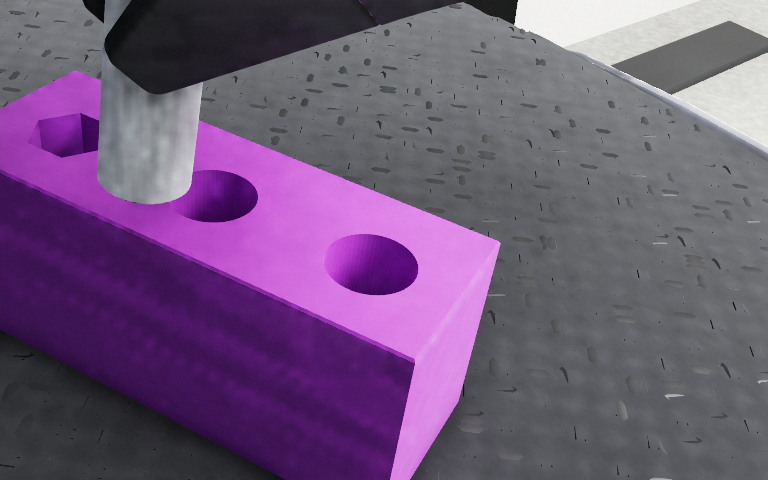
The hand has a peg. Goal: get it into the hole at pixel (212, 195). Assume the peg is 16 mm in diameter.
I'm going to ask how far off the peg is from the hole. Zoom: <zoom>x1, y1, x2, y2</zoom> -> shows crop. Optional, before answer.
<zoom>10, 20, 420, 430</zoom>
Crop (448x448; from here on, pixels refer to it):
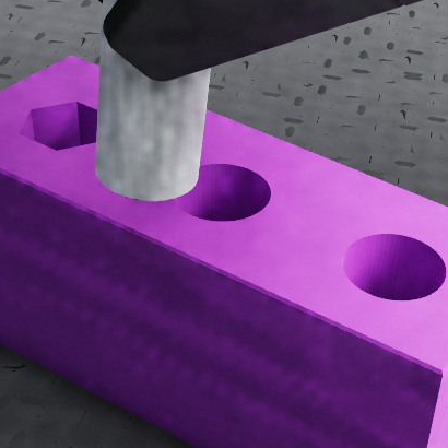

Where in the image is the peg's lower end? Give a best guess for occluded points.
(147,174)

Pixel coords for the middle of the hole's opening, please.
(221,191)

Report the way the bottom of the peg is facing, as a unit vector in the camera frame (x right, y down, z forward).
[-0.22, 0.80, 0.56]

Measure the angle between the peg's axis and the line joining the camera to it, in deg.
57°

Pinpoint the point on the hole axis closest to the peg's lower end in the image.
(222,140)

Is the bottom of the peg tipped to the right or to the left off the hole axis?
left

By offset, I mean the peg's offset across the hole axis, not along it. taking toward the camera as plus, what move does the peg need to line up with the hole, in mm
-10.4 mm

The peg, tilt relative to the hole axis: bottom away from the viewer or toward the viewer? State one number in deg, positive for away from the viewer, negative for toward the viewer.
-1
